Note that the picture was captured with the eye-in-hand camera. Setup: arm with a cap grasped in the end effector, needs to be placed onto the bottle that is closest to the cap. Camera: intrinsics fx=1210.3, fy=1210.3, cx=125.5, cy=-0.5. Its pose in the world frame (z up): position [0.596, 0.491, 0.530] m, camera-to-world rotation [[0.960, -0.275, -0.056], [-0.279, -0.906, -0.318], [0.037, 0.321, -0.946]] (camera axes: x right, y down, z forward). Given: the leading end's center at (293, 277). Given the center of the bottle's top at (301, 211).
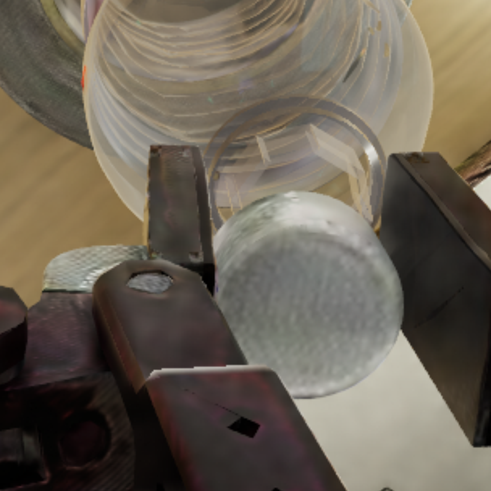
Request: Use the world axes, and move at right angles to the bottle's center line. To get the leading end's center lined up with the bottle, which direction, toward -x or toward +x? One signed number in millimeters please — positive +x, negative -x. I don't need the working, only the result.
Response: 4.0

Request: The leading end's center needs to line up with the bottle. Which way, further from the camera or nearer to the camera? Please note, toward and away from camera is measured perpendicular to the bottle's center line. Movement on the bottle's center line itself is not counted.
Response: Nearer

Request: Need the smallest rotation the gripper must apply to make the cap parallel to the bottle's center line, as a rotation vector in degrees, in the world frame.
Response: [1, -2, 0]

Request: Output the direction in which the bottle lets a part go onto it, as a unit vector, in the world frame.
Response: [0.00, 0.00, -1.00]

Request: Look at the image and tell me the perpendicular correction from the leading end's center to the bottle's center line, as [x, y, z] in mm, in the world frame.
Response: [4.0, 2.6, 0.0]

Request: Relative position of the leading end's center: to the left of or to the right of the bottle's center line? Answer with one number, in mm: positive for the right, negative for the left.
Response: -4.1
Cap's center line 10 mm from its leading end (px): (308, 317)
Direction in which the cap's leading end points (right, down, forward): [-0.06, -0.29, 0.96]
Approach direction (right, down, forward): [-0.04, -0.32, 0.95]
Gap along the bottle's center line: 12.1 mm
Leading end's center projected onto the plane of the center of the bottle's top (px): (279, 233)
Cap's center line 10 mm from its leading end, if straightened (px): (306, 319)
